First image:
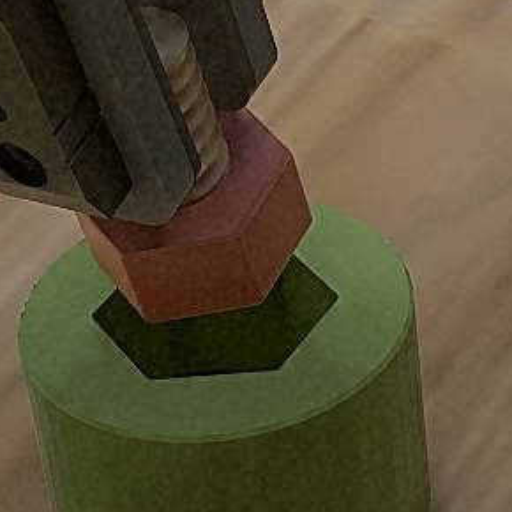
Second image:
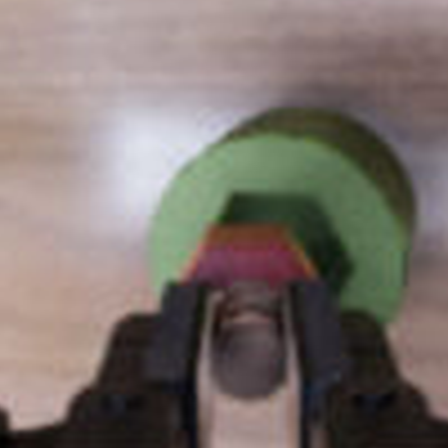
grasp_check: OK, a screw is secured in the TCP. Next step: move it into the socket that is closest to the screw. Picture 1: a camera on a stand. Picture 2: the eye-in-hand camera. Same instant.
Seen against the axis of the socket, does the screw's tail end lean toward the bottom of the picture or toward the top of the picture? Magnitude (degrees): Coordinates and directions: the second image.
Down, 1°

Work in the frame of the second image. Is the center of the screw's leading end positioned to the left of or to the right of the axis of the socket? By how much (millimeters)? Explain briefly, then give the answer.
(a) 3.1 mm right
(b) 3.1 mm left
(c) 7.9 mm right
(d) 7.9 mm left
Leading end at (248, 287), socket at (273, 263)
Gap along the axis ≈ 6.2 mm
Pushed straight in, it lands at (256, 276)
Its miss has a component of 17.6 px to the left
Scale that way ≈ 5.63 px/mm
Offset = 17.6 / 5.63 = 3.1 mm
Answer: b

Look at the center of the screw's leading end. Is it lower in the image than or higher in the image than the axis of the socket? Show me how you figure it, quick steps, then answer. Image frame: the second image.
Leading end at (248, 287), socket at (273, 263)
Gap along the axis ≈ 6.2 mm
Pushed straight in, it lands at (256, 276)
Its miss has a component of 13.6 px toward the bottom of the picture
Scale that way ≈ 5.45 px/mm
Offset = 13.6 / 5.45 = 2.5 mm
Answer: Lower

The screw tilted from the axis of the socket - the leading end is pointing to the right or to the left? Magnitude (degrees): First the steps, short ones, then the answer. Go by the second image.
Leading end at (248, 287)
30 mm back along its center line: (248, 358)
If it were straight, that would be at (201, 353)
The difference has a component of 45.4 px to the right
At about 6.81 px/mm, that's 45.4 / 6.81 = 6.7 mm
Its tail end leans asin(6.7 / 30) = 13° that way, so its leading end points to the left
Answer: Left, 13°
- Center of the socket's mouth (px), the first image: (214, 306)
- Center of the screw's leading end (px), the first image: (204, 243)
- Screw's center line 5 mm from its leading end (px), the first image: (193, 214)
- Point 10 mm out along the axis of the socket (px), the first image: (204, 236)
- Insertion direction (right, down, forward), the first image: [0.10, 0.82, 0.56]
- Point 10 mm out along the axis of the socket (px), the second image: (261, 281)
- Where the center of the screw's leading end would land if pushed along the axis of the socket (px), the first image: (210, 286)

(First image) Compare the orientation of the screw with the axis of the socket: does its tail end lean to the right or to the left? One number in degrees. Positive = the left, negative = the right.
8

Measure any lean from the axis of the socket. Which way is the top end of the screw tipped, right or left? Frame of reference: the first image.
It's tipped left.
